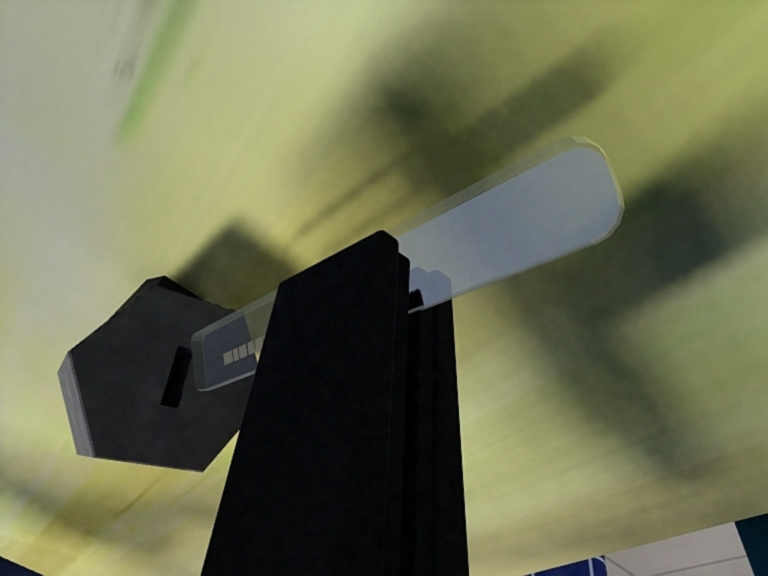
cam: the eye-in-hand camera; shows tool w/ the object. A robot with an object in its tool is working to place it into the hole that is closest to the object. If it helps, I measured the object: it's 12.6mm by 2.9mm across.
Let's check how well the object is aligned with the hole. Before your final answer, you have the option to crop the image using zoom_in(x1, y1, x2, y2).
zoom_in(90, 270, 270, 450)
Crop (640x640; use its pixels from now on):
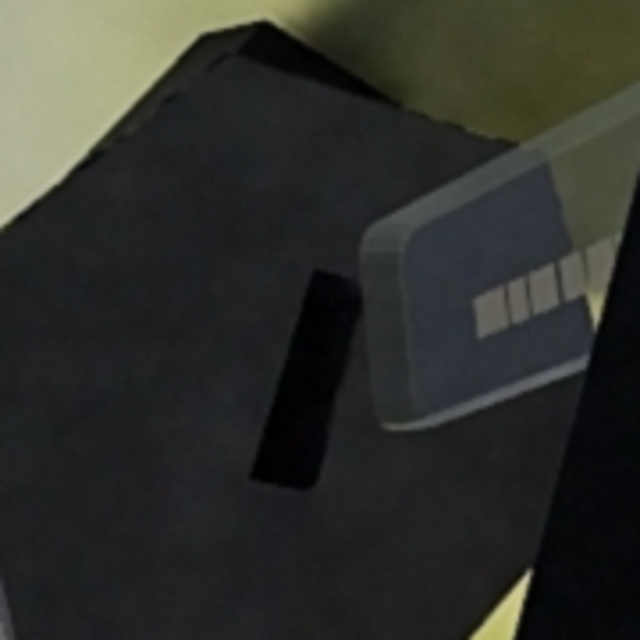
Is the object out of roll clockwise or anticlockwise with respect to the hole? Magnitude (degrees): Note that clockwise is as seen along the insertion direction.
Anticlockwise, 19 deg
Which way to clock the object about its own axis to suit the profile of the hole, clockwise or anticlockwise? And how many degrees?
Clockwise, 19 deg
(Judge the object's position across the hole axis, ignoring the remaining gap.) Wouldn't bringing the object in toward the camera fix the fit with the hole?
Yes
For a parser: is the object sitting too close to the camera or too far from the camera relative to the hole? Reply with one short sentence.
It is too far from the camera.
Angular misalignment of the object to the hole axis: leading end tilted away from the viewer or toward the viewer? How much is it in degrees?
Toward, 14 deg
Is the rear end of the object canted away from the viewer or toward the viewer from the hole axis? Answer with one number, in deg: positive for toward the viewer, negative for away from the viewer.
-14
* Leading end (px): (387, 332)
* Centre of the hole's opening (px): (313, 378)
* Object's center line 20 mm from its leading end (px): (573, 247)
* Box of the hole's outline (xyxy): [248, 268, 374, 492]
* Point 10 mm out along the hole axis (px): (356, 360)
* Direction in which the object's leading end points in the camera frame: [-0.73, 0.32, 0.60]
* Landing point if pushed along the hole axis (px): (350, 349)
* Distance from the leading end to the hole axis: 0.0029 m
